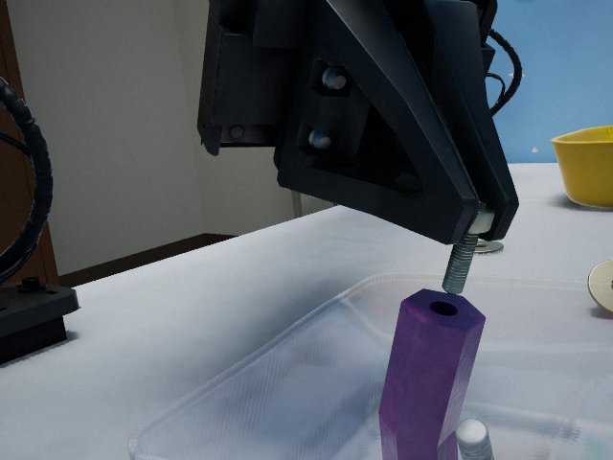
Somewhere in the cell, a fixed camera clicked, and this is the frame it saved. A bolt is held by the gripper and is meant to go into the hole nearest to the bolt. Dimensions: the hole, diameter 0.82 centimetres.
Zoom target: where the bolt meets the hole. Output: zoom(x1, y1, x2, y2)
zoom(370, 200, 510, 340)
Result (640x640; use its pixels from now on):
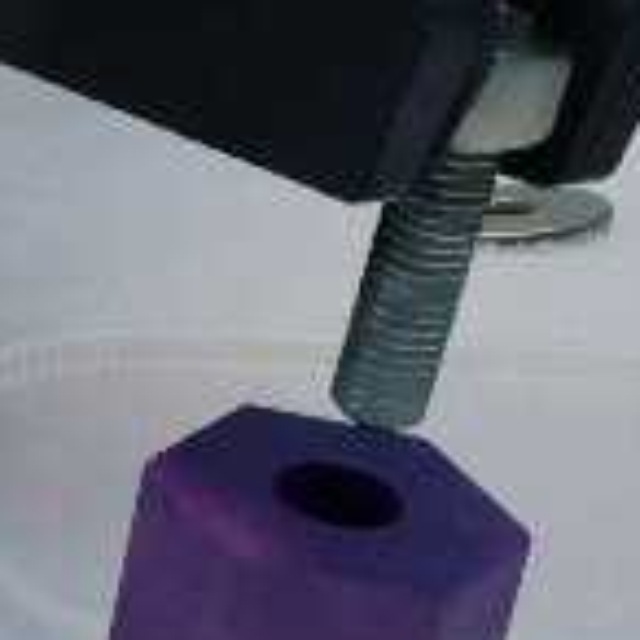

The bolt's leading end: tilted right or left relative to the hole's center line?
Left

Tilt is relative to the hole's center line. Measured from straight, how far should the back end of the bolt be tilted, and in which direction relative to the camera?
4°, away from the camera

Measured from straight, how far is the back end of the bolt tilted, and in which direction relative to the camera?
4°, toward the camera

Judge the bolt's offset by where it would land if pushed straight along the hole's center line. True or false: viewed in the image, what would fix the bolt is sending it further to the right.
False

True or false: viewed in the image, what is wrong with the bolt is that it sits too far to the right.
True

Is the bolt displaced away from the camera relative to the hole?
No

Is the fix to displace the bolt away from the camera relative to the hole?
Yes
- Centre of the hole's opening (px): x=338, y=495
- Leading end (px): x=375, y=410
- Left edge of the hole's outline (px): x=273, y=478
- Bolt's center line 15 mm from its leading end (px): x=436, y=200
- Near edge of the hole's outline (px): x=331, y=524
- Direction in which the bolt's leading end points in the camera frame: [-0.14, 0.88, 0.46]
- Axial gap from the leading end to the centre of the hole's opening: 7.1 mm
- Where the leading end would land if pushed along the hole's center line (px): x=351, y=511
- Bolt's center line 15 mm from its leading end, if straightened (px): x=427, y=190
